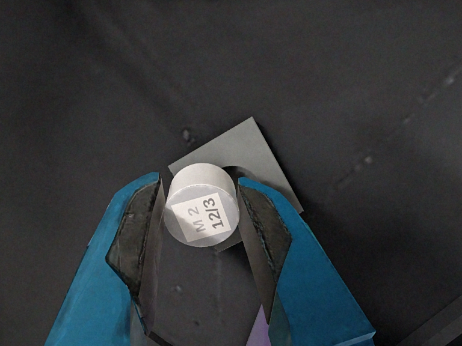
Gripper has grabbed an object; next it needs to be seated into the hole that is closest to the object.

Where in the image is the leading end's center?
(202, 193)
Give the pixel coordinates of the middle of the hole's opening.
(232, 196)
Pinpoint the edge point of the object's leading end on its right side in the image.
(235, 190)
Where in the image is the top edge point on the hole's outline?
(232, 165)
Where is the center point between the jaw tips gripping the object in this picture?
(201, 190)
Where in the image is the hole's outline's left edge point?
(202, 195)
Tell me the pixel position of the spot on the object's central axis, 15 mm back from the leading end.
(202, 205)
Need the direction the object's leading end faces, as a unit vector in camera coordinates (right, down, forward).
[-0.10, -0.40, 0.91]
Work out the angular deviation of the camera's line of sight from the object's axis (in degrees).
29
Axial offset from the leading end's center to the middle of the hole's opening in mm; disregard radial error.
Can't tell exactly at this size: about 14 to 31 mm. A closer look would settle it.
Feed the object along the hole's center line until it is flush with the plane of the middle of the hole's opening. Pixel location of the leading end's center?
(209, 187)
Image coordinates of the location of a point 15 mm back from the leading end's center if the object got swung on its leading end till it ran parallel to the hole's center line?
(196, 199)
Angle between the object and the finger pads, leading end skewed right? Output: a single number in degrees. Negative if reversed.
0
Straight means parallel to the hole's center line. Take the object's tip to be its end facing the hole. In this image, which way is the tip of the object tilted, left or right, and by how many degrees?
Left, 14 degrees
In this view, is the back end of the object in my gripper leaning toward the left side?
No
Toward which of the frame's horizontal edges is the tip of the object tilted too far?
Toward the top edge
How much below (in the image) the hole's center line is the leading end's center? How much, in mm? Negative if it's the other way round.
-6
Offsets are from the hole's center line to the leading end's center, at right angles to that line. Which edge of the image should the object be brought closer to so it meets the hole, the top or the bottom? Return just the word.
bottom
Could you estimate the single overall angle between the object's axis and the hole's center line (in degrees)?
21
